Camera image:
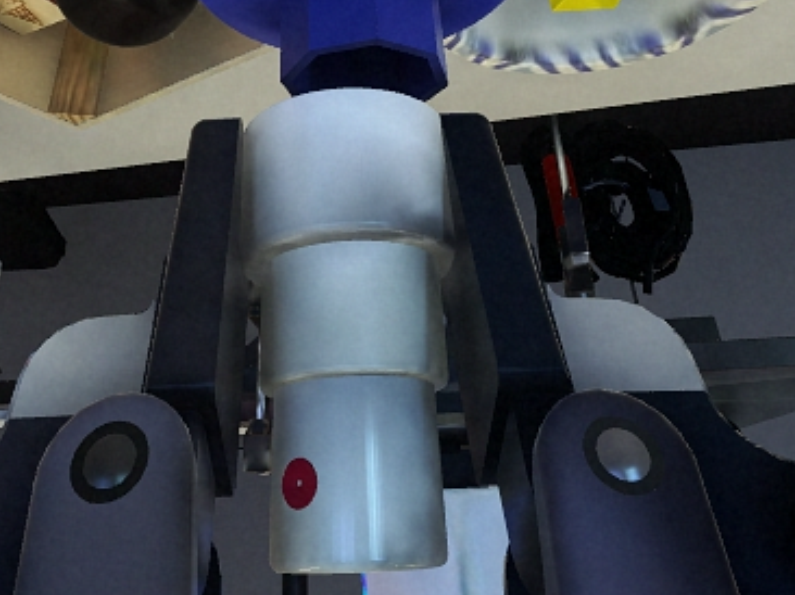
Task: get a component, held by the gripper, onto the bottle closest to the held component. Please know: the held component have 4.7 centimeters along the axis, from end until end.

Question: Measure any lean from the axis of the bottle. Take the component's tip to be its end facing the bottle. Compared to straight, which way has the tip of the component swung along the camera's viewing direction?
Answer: Away from the camera
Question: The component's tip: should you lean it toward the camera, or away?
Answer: toward
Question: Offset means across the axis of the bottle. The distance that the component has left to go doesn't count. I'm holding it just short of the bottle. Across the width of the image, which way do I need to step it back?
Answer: To the right.
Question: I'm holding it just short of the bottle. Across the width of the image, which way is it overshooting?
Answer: To the left.
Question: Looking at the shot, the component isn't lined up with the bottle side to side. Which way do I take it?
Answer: Right
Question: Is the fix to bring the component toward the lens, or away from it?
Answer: Toward the lens, 6 mm.
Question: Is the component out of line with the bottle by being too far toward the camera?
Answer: No
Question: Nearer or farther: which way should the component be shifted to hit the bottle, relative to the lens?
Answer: Nearer
